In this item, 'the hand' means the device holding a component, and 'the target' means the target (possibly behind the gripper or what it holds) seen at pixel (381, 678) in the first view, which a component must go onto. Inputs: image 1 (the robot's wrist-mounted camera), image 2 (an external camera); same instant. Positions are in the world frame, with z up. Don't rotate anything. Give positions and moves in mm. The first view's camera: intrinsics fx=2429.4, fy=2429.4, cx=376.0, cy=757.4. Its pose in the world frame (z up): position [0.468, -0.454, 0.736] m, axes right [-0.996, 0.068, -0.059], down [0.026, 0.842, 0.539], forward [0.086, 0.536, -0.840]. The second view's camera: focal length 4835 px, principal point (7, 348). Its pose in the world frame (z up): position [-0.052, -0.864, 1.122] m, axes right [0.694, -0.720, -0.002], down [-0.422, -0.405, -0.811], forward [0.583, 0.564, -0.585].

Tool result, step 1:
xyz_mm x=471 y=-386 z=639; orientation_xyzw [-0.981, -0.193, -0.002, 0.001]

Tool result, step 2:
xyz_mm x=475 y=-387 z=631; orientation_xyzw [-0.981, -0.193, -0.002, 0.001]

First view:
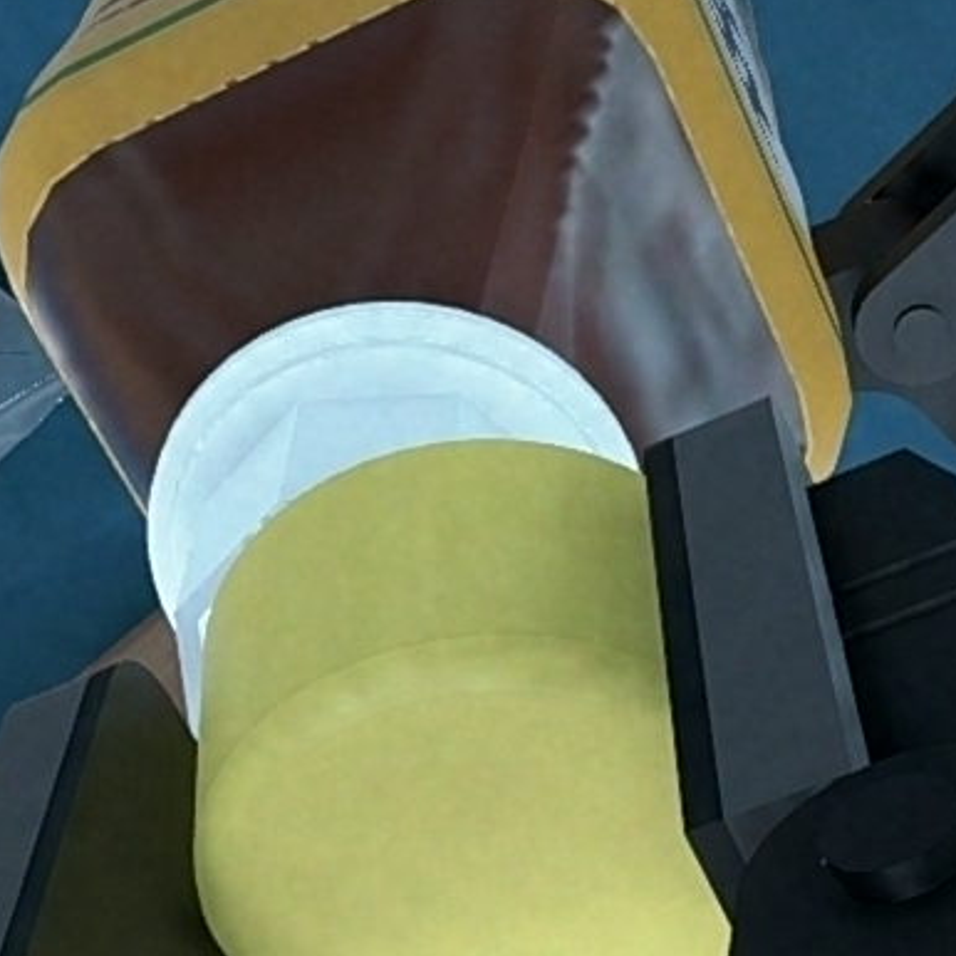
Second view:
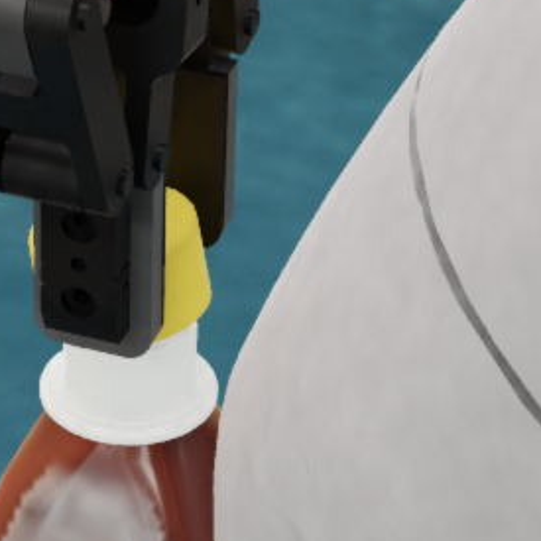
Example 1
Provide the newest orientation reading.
[-0.981, -0.193, -0.002, 0.001]

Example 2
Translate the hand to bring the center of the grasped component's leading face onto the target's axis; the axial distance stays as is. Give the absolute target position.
x=481 y=-382 z=631

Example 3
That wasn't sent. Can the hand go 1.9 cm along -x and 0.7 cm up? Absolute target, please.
x=456 y=-387 z=638
